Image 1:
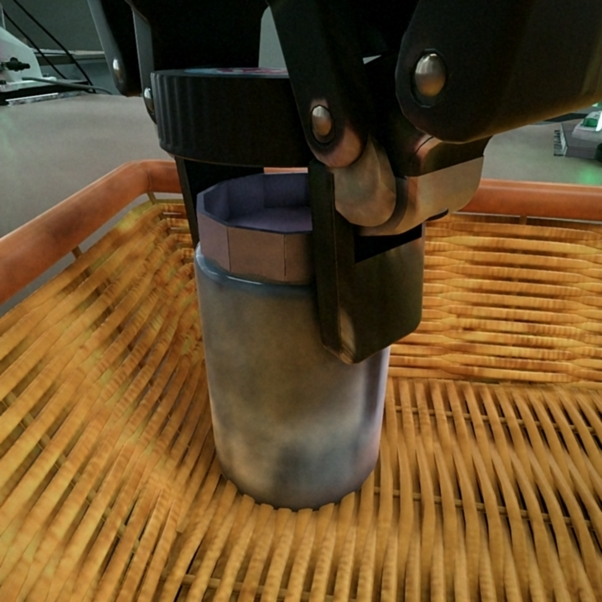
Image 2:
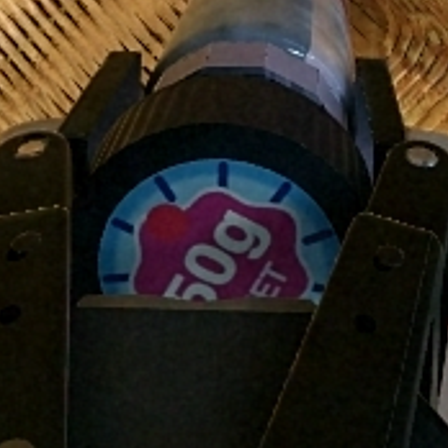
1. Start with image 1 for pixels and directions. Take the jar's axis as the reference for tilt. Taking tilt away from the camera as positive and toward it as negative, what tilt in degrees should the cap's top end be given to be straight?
-2°
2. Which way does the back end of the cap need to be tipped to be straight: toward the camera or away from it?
The back end needs to be tipped toward the camera.
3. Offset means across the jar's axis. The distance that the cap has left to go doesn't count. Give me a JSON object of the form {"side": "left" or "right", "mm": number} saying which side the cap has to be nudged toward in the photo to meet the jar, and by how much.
{"side": "right", "mm": 2.2}
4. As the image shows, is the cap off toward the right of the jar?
No
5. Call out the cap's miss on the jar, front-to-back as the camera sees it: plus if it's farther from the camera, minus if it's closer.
-1.2 mm
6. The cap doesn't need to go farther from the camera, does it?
Yes, it does.
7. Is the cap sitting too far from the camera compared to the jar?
No
